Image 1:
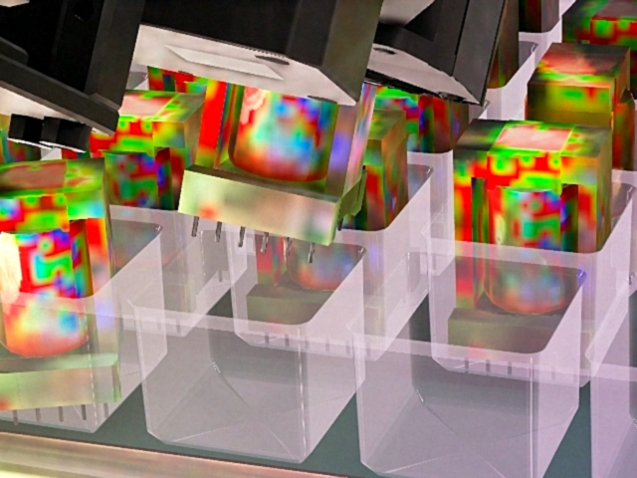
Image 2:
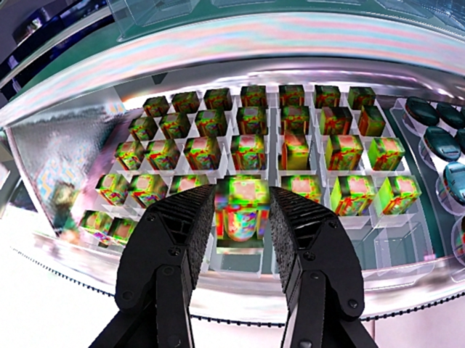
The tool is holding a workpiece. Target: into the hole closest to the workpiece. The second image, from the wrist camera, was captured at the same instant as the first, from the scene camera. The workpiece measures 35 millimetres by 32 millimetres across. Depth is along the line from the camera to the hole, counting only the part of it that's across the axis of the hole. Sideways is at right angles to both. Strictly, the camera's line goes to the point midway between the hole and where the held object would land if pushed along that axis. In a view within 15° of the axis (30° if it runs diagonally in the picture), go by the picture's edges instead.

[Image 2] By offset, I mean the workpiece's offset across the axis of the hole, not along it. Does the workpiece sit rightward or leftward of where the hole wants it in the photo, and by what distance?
Rightward, 5.0 mm

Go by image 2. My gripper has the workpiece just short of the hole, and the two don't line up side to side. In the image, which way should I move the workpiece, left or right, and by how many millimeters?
Left, 5.0 mm

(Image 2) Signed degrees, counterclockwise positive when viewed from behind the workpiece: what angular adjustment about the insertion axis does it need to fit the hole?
-8

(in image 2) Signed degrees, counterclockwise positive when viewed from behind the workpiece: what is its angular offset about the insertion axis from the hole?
+8

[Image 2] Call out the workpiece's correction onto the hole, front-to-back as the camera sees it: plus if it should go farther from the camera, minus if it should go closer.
-3.5 mm

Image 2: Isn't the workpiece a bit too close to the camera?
No

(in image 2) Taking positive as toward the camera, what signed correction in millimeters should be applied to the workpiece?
+3.5 mm

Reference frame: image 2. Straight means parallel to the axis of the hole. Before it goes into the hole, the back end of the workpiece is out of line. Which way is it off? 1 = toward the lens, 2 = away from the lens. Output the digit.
2

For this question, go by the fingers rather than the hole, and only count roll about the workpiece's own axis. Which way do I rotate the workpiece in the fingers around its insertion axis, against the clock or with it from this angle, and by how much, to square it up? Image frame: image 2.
With the clock, 2°

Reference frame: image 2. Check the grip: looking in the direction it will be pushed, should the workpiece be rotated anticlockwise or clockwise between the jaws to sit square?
It should be rotated clockwise between the jaws.

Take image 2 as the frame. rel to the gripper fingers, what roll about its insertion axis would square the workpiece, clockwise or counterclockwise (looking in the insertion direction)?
clockwise

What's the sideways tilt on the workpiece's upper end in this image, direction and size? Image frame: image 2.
Right, 14°

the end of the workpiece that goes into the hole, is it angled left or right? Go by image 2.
left
